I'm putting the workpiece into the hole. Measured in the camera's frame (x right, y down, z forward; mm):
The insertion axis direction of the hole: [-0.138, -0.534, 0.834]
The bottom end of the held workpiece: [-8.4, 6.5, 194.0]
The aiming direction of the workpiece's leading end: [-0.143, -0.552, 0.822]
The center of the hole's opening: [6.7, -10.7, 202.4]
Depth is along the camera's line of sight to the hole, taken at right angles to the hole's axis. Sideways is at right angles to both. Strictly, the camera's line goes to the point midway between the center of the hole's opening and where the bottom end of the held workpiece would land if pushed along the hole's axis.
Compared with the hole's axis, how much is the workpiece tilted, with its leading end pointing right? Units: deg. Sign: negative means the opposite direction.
0

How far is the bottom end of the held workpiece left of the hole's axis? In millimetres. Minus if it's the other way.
18.9

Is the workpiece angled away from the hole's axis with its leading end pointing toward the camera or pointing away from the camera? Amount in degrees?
toward, 1°

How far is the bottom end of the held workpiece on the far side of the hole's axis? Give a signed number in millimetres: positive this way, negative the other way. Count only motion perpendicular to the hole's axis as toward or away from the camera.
6.2
